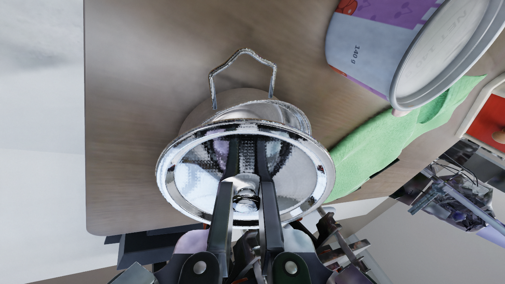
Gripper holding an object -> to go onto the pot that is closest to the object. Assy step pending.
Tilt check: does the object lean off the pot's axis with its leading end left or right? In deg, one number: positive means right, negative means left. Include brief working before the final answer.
Leading end at (246, 186)
10 mm back along its center line: (246, 202)
If it were straight, that would be at (253, 201)
The difference has a component of 6.4 px left
At about 1.85 px/mm, that's 6.4 / 1.85 = 3.5 mm
Its back end leans asin(3.5 / 10) = 20° that way, so its leading end points right
Answer: +20
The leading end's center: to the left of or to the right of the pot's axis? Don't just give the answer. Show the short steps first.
Leading end at (246, 186), pot at (249, 165)
Gap along the axis ≈ 19.5 mm
Pushed straight on, it lands at (236, 162)
Its miss has a component of 11.2 px left
Scale that way ≈ 1.49 px/mm
Offset = 11.2 / 1.49 = 7.5 mm
Answer: Left
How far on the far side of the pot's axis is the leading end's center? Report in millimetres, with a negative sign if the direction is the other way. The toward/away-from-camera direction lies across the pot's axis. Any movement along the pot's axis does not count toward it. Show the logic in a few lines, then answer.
Leading end at (246, 186), pot at (249, 165)
Gap along the axis ≈ 19.5 mm
Pushed straight on, it lands at (236, 162)
Its miss has a component of 7.8 px to the near side
Scale that way ≈ 0.91 px/mm
Offset = 7.8 / 0.91 = 8.6 mm
Answer: -8.6
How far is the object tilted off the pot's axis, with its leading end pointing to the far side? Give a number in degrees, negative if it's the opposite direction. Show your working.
Leading end at (246, 186)
10 mm back along its center line: (246, 202)
If it were straight, that would be at (253, 201)
The difference has a component of 1.0 px to the near side
At about 0.87 px/mm, that's 1.0 / 0.87 = 1.1 mm
Its back end leans asin(1.1 / 10) = 6° that way, so its leading end points to the far side
Answer: +6
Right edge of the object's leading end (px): (321, 173)
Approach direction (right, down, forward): [-0.38, -0.63, 0.67]
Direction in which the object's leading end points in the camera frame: [-0.01, -0.66, 0.75]
